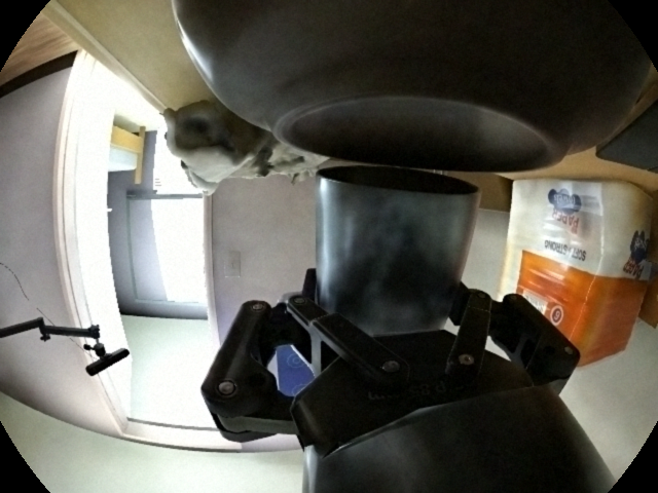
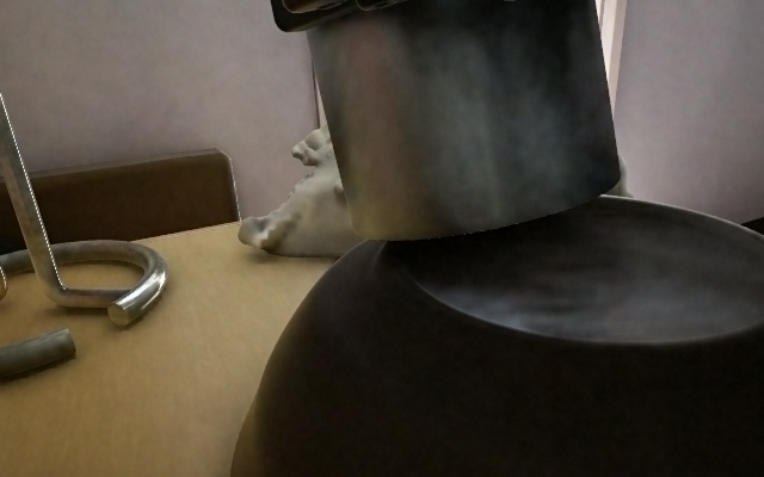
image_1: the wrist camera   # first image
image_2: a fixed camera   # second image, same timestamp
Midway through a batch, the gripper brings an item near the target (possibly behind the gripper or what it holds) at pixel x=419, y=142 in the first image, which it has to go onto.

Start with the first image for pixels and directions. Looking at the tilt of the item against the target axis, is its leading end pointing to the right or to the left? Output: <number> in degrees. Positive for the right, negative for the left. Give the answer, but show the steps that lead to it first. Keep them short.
Leading end at [399, 175]
50 mm back along its center line: [388, 267]
If it were straight, that would be at [389, 275]
The difference has a component of 2.9 px to the left
At about 1.88 px/mm, that's 2.9 / 1.88 = 1.5 mm
Its back end leans asin(1.5 / 50) = 2° that way, so its leading end points to the right
=> +2
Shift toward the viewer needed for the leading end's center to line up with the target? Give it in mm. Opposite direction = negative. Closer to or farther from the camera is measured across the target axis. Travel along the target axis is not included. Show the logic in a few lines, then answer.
The first image: leading end at [399, 175], target at [419, 142]
The second image: leading end at [479, 200], target at [572, 254]
Let g be the gap along the axis, d the offset away from the first image's camera, and s the offset to the right in the first image
s ≈ -8.0 mm
In the first image it looks 16.5 mm out along the axis: 0.97 g + 0.24 d + 0.01 s = 16.5
In the second image it looks -28.6 mm across the axis (right is positive): -0.98 d - 0.19 s = -28.6
Solving: g = 9.5 mm, d = 30.7 mm
=> +30.7
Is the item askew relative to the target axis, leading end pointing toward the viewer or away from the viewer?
toward
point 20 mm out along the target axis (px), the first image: [416, 196]
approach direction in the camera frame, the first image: [0.06, -0.98, -0.19]
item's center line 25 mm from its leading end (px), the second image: [463, 120]
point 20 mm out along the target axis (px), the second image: [579, 184]
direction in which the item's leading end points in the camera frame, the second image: [0.23, 0.95, 0.21]
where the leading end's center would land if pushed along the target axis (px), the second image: [478, 229]
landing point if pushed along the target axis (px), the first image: [400, 156]
